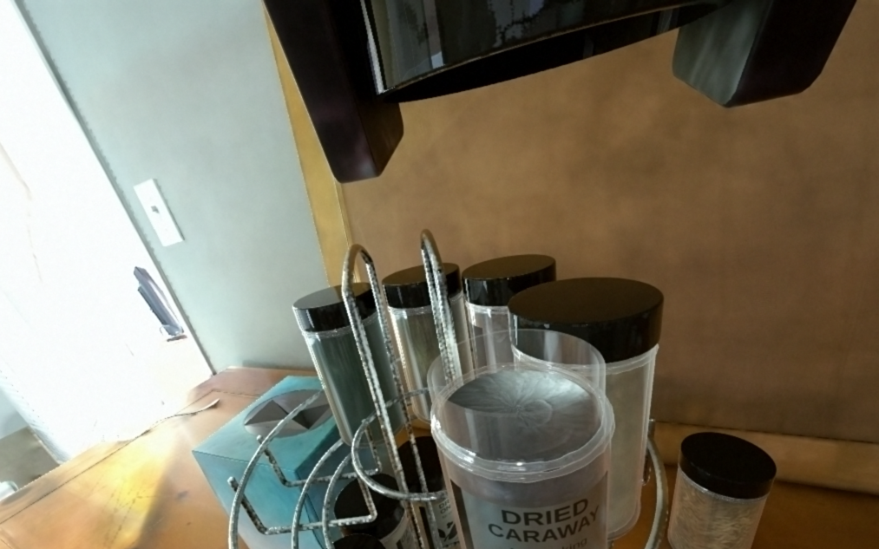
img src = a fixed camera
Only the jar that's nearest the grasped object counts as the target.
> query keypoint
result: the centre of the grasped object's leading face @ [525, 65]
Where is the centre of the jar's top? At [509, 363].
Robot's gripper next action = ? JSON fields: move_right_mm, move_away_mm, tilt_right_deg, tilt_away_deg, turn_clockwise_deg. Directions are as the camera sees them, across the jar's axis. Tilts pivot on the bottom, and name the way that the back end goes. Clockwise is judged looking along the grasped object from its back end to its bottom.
{"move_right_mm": -6.8, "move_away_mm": 9.3, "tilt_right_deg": -2, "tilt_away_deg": 8, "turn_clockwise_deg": 0}
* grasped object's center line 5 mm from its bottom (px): [524, 18]
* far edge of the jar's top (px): [509, 329]
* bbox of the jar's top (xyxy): [426, 328, 606, 416]
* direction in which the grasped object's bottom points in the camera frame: [0.20, 0.82, 0.53]
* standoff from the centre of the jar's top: 53.3 mm
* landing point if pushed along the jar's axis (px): [543, 383]
